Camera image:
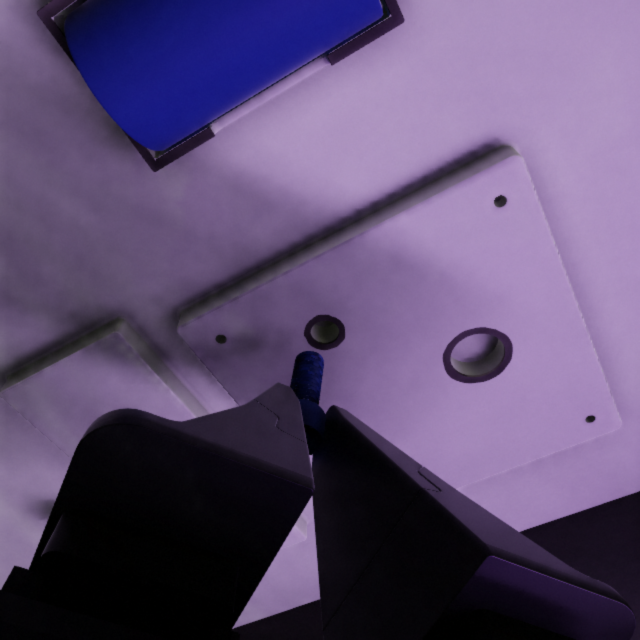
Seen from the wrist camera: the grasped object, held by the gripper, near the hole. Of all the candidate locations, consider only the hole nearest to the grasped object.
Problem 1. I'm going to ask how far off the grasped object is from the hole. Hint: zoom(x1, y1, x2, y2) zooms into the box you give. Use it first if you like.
zoom(240, 320, 380, 460)
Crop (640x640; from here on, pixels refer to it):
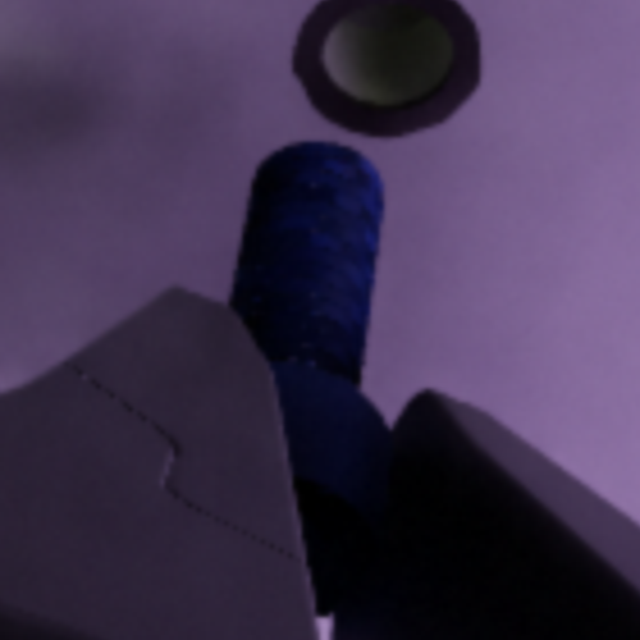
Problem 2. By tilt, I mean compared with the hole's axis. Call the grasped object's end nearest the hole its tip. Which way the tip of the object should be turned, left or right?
It should be turned to the left.
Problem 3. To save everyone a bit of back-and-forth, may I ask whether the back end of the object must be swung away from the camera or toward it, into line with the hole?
Toward
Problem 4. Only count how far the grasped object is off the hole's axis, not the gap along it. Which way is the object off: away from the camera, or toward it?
toward
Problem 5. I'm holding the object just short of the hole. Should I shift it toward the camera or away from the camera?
I should shift it away from the camera.
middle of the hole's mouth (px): (388, 58)
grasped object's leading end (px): (318, 190)
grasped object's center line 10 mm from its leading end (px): (299, 305)
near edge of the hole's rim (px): (387, 2)
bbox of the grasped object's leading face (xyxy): [251, 140, 385, 238]
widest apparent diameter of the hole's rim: 132 px
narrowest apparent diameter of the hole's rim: 108 px
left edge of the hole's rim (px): (322, 59)
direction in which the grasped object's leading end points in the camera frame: [0.10, -0.63, 0.77]
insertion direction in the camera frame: [-0.02, -0.55, 0.84]
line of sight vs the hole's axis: 34°
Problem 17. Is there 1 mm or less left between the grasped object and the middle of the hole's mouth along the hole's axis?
no
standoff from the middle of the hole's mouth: 15.3 mm
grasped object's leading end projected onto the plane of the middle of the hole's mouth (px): (318, 50)
